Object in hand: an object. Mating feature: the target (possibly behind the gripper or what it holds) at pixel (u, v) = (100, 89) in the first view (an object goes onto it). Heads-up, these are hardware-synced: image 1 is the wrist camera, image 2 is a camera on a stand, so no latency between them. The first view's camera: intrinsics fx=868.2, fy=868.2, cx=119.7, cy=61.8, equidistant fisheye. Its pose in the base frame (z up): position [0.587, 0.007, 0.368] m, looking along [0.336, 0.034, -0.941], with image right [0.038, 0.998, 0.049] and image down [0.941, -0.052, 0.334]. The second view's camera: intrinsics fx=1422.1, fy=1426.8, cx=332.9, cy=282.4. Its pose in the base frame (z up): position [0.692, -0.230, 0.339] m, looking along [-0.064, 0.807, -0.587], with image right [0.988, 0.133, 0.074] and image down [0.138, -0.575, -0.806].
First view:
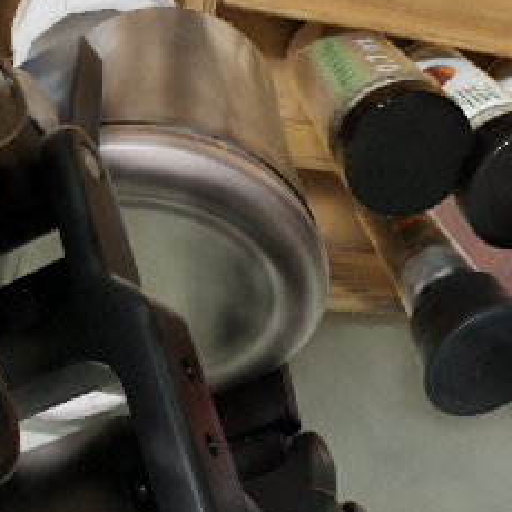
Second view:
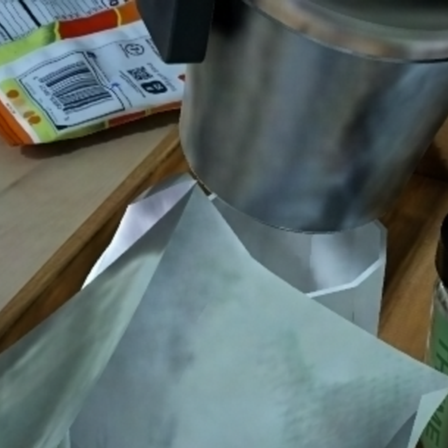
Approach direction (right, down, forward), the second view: [-0.07, 0.81, 0.59]
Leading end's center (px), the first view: [168, 98]
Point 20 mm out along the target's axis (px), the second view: [290, 151]
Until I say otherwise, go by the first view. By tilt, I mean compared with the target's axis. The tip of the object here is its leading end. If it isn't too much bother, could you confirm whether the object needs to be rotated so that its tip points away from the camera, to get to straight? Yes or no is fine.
Yes
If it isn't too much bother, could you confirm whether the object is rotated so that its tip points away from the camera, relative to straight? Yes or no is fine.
No
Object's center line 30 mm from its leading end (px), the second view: [330, 38]
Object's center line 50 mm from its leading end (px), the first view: [146, 256]
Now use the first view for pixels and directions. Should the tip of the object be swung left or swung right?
It should be swung left.
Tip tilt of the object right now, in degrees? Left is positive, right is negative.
-12°
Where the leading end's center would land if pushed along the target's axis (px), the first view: [163, 80]
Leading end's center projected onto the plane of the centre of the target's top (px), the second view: [290, 195]
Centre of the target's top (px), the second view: [284, 235]
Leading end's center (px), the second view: [293, 148]
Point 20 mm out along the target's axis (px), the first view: [103, 122]
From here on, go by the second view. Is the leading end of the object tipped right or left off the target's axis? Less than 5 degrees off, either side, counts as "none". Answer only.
Left
